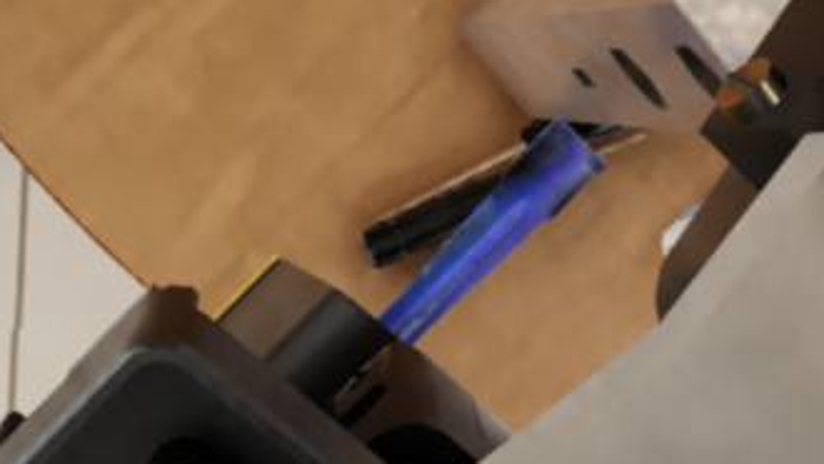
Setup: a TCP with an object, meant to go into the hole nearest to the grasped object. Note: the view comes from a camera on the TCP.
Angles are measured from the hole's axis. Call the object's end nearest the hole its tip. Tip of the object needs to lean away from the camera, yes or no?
Yes
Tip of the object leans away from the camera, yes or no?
No
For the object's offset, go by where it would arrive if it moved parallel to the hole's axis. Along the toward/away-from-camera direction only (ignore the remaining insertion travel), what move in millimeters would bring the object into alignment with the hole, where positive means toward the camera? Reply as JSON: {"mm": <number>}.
{"mm": 2.0}
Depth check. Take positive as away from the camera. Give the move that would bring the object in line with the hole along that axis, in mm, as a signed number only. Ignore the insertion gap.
-2.0
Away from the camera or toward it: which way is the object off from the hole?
away
